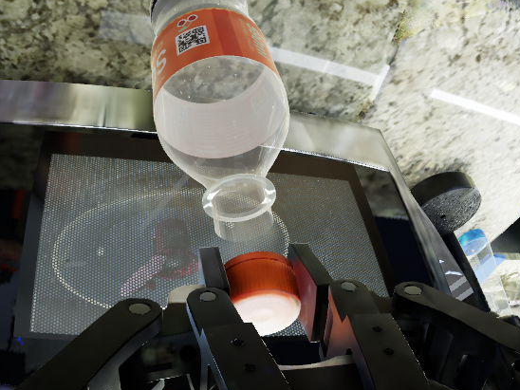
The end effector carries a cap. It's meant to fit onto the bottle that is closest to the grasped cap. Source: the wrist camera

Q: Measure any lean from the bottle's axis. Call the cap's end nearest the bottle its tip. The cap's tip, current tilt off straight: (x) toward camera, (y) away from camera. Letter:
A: y
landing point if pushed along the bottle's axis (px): x=238, y=187
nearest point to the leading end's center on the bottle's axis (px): x=256, y=288
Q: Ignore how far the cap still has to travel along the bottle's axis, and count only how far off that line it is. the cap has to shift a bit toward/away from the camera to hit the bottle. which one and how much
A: away, 9 mm
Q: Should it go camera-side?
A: No.
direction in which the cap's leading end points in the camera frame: [-0.01, -0.67, 0.74]
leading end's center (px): x=255, y=278
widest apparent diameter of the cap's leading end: 80 px
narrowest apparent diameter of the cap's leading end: 49 px
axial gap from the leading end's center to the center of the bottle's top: 43 mm
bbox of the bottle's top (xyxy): [202, 176, 276, 222]
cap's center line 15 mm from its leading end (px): x=260, y=311
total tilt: 12°
